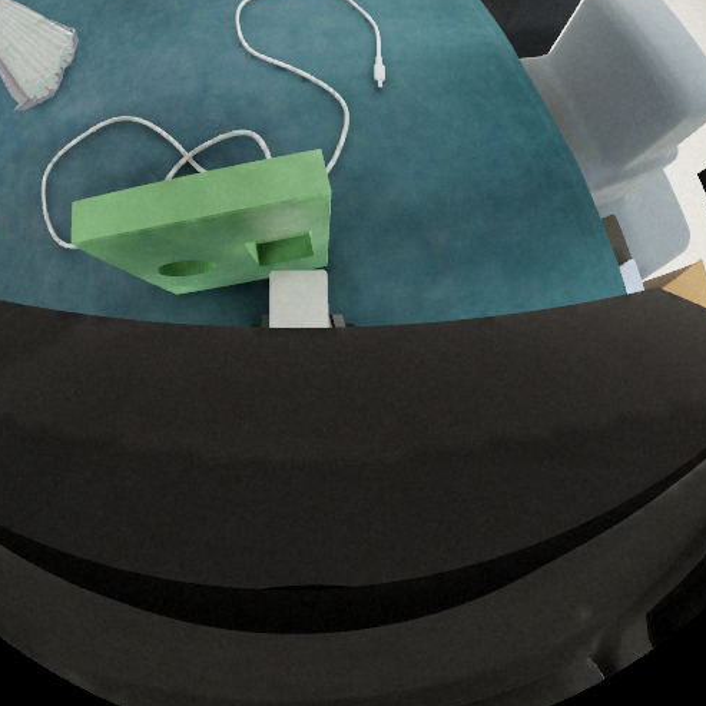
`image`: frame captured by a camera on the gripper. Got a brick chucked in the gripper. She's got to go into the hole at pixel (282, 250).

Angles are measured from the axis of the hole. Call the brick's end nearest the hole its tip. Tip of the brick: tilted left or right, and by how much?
Right by 11°

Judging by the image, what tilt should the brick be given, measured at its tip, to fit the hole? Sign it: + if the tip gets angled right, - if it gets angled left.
-11°

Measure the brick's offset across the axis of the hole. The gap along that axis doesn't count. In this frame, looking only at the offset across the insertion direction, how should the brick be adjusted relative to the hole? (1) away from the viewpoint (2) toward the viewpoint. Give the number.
2

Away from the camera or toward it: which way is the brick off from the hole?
away

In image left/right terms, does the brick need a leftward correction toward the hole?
Yes
